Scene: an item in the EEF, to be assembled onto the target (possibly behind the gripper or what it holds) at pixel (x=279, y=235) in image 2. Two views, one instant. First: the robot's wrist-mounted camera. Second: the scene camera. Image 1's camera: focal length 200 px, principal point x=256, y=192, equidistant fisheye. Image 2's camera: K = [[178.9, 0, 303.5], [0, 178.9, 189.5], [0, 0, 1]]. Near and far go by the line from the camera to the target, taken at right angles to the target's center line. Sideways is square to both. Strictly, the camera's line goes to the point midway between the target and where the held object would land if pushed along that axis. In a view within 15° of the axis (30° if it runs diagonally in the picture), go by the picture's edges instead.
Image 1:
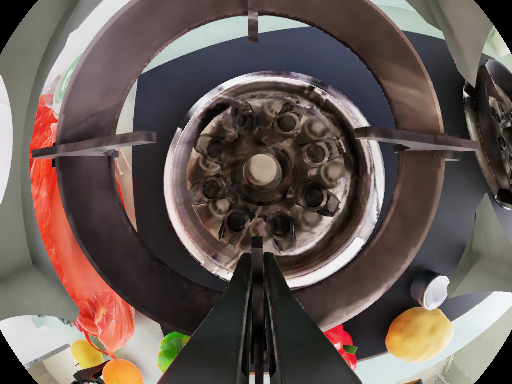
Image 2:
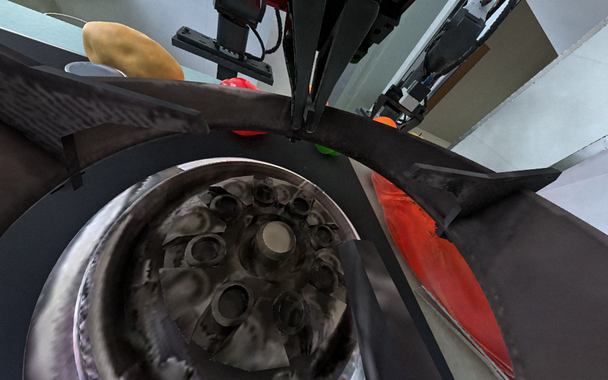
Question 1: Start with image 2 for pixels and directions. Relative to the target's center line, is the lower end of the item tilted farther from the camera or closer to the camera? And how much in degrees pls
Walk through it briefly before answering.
If it were straight, the item would be seen about 40° from end-on
It's seen about 44° from end-on
Its back end leans 44 - 40 = 4° farther from the camera, so its lower end points closer to the camera
So: Closer, 4 deg
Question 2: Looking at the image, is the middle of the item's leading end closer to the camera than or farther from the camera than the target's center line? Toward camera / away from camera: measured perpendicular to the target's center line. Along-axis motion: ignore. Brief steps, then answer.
Image 2: lower end at x=296, y=218, target at x=279, y=235
Image 1: lower end at x=255, y=144, target at x=260, y=169
Let g be the gap along the axis, d the offset away from image 2's camera, and s the offset to the right in image 2
s ≈ 2.4 mm
In image 2 it looks 13.5 mm out along the axis: 0.54 g + 0.84 d - 0.01 s = 13.5
In image 1 it looks 7.5 mm across the axis (right is positive): -0.92 d - 0.39 s = 7.5
Solving: g = 39.3 mm, d = -9.2 mm
So: Closer
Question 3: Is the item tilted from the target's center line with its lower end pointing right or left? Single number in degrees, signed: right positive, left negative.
12
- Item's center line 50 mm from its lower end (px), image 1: x=254, y=125
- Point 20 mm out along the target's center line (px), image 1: x=256, y=164
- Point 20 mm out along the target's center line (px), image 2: x=289, y=222
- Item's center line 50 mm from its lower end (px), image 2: x=325, y=140
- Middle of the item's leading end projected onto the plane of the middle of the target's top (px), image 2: x=275, y=246
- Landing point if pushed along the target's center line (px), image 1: x=263, y=158
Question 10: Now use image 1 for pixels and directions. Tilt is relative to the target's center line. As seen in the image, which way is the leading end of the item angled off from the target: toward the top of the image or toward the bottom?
top
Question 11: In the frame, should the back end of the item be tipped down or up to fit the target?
up
